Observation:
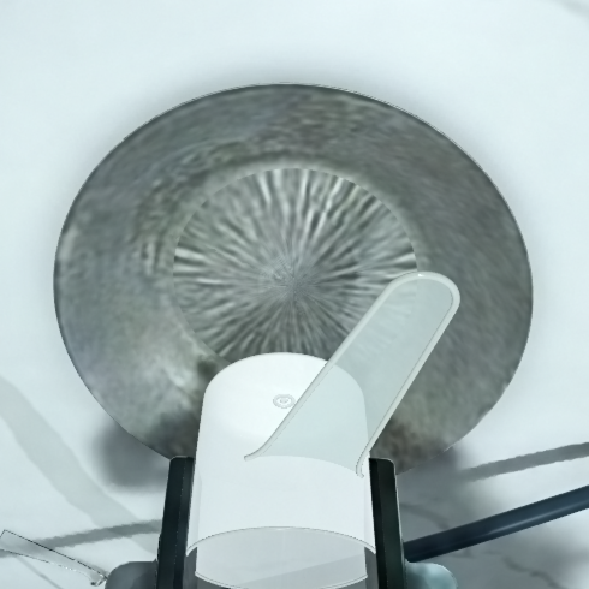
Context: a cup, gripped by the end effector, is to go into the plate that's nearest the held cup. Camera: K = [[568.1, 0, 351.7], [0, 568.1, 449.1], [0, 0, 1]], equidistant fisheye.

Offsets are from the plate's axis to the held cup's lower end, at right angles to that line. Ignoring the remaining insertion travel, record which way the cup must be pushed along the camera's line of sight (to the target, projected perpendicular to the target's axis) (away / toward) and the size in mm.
Toward, 17.9 mm

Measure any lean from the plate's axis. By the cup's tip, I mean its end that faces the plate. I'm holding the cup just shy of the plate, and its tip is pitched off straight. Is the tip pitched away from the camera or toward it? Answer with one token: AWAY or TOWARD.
TOWARD

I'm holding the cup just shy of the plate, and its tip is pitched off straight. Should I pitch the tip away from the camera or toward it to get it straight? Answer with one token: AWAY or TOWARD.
AWAY
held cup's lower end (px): (284, 399)
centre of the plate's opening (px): (286, 332)
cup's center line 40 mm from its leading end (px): (282, 533)
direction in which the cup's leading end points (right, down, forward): [-0.05, -0.86, 0.51]
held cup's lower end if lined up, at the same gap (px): (284, 347)
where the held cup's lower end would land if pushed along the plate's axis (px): (285, 384)
